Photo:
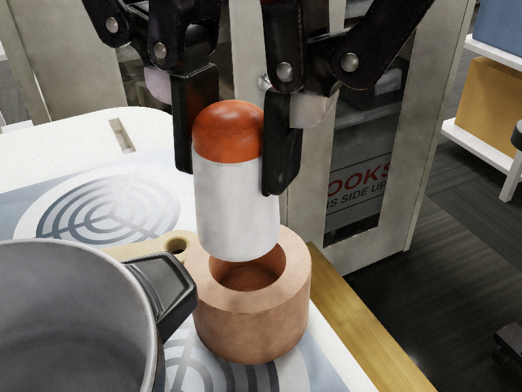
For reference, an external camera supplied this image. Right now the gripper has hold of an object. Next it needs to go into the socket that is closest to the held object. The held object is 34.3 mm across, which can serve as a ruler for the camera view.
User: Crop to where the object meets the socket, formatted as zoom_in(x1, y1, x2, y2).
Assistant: zoom_in(50, 72, 370, 392)
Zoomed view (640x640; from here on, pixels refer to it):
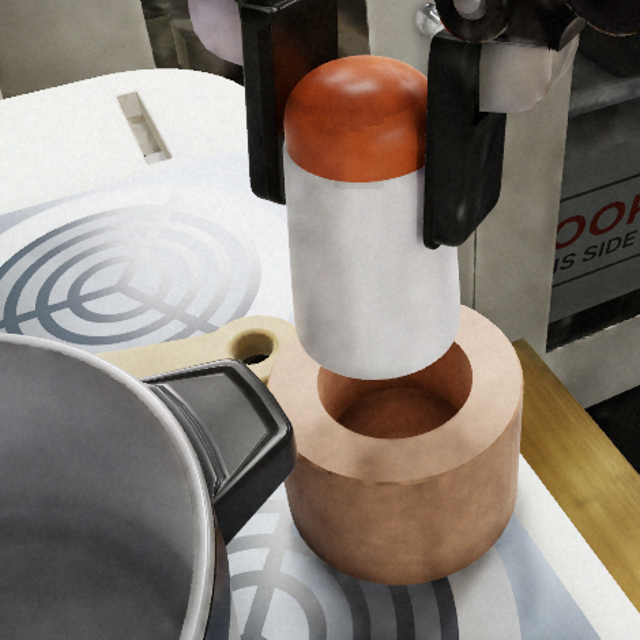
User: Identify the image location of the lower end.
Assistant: (378, 324)
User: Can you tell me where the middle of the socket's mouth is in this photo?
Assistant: (394, 376)
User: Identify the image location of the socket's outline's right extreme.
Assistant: (472, 369)
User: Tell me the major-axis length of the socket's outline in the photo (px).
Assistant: 156
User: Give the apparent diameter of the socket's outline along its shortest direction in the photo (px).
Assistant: 115
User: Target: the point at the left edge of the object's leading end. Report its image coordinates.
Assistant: (297, 330)
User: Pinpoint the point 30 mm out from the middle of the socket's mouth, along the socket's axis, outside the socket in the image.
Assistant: (387, 276)
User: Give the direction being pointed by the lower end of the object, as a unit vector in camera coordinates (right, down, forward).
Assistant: [0.02, 0.78, 0.62]
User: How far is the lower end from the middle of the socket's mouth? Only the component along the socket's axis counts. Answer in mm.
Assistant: 20 mm
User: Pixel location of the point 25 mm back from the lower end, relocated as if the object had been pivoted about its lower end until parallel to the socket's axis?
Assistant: (370, 230)
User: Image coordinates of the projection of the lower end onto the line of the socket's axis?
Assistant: (389, 313)
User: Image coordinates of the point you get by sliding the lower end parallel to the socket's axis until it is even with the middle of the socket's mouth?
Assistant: (384, 388)
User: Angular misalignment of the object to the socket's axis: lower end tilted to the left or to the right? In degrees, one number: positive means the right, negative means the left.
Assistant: -1
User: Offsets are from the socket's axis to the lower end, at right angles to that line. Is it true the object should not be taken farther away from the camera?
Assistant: No
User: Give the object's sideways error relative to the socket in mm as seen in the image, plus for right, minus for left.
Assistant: -3 mm
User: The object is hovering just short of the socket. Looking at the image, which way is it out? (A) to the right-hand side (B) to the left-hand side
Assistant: B
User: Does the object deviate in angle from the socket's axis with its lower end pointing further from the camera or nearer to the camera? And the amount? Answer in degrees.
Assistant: 0 deg
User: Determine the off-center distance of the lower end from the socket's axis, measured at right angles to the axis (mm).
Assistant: 4
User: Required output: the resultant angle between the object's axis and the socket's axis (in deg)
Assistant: 1
